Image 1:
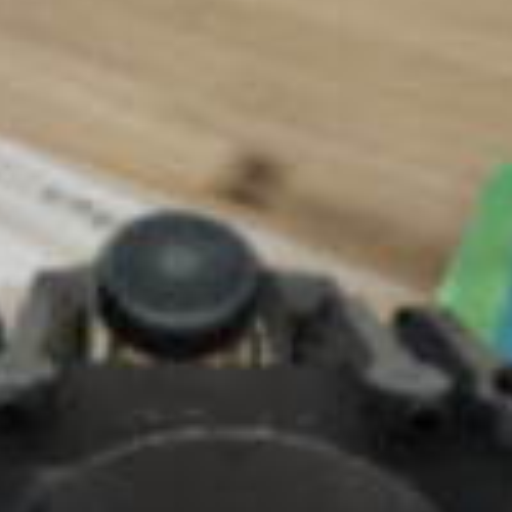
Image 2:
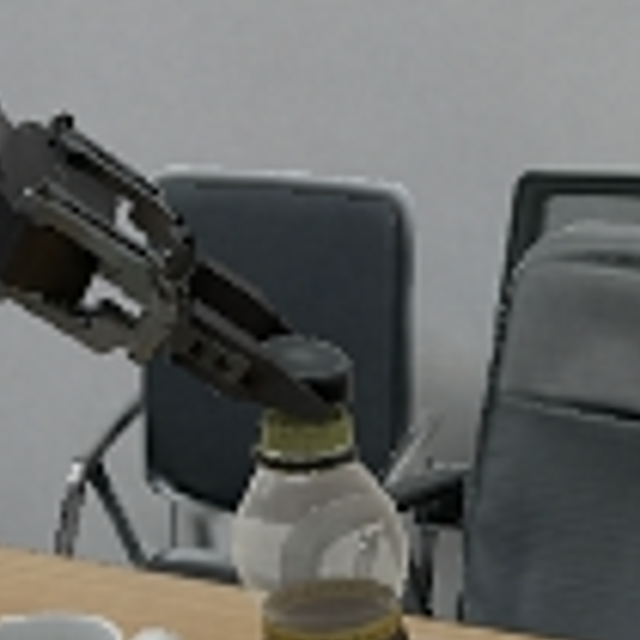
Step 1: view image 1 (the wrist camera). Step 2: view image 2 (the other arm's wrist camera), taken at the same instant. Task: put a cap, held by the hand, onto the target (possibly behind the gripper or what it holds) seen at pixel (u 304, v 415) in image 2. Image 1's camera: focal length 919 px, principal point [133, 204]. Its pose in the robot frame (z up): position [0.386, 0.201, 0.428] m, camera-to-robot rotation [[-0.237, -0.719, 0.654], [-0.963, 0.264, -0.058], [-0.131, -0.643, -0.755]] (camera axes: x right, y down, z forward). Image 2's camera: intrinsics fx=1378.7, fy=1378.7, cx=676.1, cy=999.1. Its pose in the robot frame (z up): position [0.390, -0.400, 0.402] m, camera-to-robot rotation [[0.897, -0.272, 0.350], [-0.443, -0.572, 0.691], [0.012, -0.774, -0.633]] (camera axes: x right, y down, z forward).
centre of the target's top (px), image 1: [179, 320]
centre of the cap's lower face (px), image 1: [176, 298]
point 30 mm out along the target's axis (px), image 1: [167, 249]
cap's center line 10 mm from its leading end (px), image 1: [178, 270]
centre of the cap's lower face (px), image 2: [301, 389]
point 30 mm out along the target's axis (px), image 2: [292, 335]
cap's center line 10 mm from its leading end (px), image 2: [300, 363]
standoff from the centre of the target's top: 10.1 mm
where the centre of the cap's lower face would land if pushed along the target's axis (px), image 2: [305, 415]
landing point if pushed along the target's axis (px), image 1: [180, 320]

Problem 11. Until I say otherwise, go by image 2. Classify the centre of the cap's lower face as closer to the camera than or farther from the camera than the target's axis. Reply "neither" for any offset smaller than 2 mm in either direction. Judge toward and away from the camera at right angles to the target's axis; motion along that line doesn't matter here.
neither
